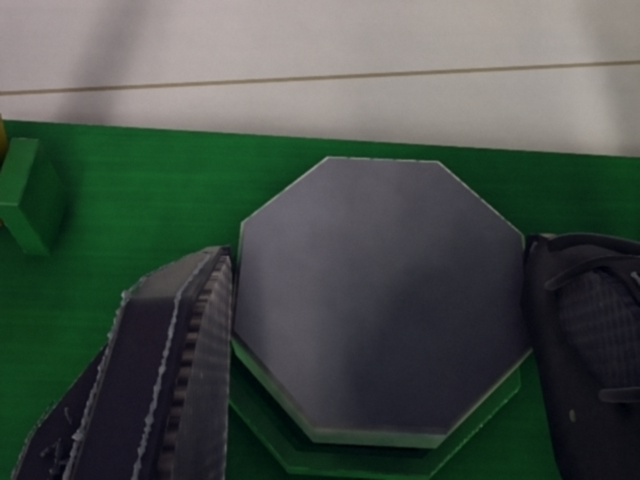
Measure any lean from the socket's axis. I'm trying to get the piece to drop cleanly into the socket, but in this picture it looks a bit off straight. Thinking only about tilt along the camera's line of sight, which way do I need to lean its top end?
Away from the camera

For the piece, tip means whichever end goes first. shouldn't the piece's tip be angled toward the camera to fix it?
yes

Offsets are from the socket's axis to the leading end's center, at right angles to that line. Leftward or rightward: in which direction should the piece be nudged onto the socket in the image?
Leftward

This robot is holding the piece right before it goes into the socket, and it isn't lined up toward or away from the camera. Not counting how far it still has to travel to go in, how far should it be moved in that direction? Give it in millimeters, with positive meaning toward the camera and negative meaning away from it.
-2 mm

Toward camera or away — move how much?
2 mm away from the camera.
